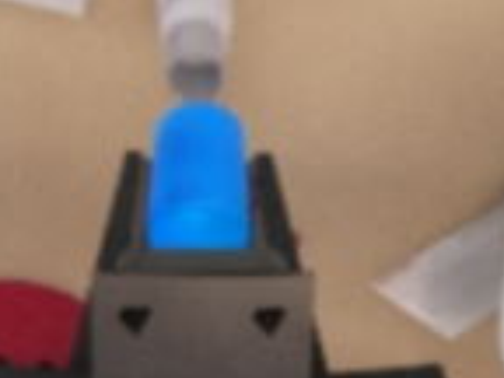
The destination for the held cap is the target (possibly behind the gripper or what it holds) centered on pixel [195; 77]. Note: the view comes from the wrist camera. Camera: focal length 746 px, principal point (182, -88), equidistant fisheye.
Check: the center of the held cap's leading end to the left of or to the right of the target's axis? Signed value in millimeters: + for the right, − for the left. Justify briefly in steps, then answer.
Leading end at (199, 137), target at (195, 77)
Gap along the axis ≈ 24.5 mm
Pushed straight on, it lands at (198, 87)
Its miss has a component of 2.0 px to the right
Scale that way ≈ 3.39 px/mm
Offset = 2.0 / 3.39 = 0.6 mm
=> +0.6
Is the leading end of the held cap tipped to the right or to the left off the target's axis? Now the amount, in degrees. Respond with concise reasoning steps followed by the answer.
Leading end at (199, 137)
30 mm back along its center line: (198, 217)
If it were straight, that would be at (200, 212)
The difference has a component of 2.4 px to the left
At about 4.25 px/mm, that's 2.4 / 4.25 = 0.6 mm
Its rear end leans asin(0.6 / 30) = 1° that way, so its leading end points to the right
=> 1° right
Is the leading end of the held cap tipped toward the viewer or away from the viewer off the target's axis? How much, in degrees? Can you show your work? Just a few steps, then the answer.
If it were straight, the held cap would be seen about 38° from end-on
It's seen about 40° from end-on
Its rear end leans 40 - 38 = 2° away from the viewer, so its leading end points toward the viewer
=> 2° toward
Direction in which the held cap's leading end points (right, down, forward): [0.02, -0.39, 0.92]
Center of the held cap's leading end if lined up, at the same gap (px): (196, 127)
